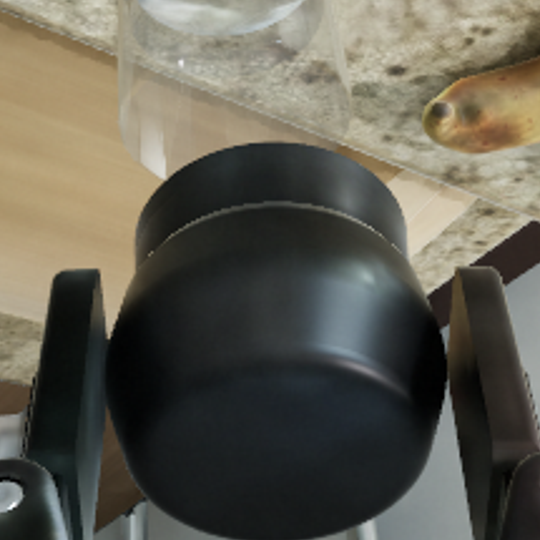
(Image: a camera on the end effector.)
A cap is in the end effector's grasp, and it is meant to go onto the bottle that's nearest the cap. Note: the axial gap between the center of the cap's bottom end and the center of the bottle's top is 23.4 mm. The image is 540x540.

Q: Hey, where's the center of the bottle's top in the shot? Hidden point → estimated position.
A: [236, 126]
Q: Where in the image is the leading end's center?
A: [271, 246]
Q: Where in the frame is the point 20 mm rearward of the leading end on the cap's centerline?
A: [274, 336]
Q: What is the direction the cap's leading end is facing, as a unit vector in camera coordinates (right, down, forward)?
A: [-0.04, -0.53, 0.85]
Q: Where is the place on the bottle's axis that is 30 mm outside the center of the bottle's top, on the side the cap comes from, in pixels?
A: [249, 267]
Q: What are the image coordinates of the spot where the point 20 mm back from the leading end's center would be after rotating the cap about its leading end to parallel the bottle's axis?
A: [282, 352]
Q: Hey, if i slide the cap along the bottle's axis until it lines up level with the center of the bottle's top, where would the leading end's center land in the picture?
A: [260, 139]
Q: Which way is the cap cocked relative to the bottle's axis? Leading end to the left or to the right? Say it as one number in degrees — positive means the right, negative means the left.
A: +3
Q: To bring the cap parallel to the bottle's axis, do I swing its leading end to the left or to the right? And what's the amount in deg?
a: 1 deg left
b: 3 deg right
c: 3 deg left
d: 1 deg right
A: c
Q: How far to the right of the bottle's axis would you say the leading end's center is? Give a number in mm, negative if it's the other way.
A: +4.2
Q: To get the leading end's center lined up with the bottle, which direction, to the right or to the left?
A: left
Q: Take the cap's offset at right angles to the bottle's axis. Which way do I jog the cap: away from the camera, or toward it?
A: toward
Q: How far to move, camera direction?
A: 4.5 mm toward the camera.
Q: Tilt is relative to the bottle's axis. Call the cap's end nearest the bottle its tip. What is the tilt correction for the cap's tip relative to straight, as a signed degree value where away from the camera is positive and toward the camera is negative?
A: -13°
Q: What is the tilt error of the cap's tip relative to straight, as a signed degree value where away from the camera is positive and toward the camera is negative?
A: +13°
